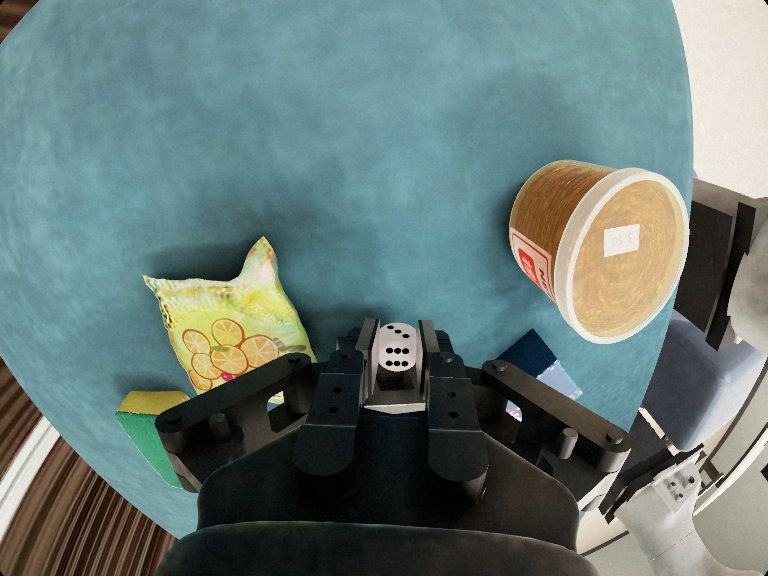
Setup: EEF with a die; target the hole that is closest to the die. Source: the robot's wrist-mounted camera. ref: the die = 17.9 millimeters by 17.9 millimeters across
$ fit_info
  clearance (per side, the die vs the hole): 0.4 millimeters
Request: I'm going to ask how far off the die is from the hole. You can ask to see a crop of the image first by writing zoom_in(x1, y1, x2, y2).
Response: zoom_in(330, 310, 440, 420)
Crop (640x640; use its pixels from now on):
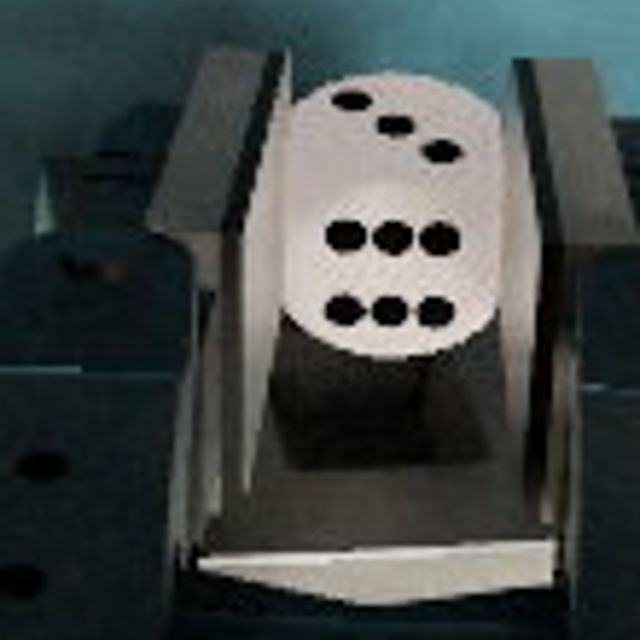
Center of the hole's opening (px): [369, 396]
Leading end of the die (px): [388, 296]
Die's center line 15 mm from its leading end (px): [394, 153]
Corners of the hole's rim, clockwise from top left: [249, 331], [442, 328], [496, 463], [288, 472]
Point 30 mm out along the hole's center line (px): [431, 120]
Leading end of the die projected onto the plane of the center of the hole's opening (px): [369, 380]
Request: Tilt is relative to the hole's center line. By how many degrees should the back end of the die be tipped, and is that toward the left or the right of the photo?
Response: 8°, toward the right.
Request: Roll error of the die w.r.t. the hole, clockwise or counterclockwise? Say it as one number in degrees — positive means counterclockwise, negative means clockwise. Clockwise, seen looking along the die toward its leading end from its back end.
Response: -14
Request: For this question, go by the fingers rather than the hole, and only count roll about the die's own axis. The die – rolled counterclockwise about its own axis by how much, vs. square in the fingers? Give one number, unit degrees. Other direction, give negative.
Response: 1
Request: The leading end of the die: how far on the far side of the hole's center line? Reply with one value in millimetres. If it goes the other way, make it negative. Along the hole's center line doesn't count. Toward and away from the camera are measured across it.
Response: 2
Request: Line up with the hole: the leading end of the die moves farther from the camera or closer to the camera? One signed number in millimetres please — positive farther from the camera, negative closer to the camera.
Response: -2
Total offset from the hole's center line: 2 mm
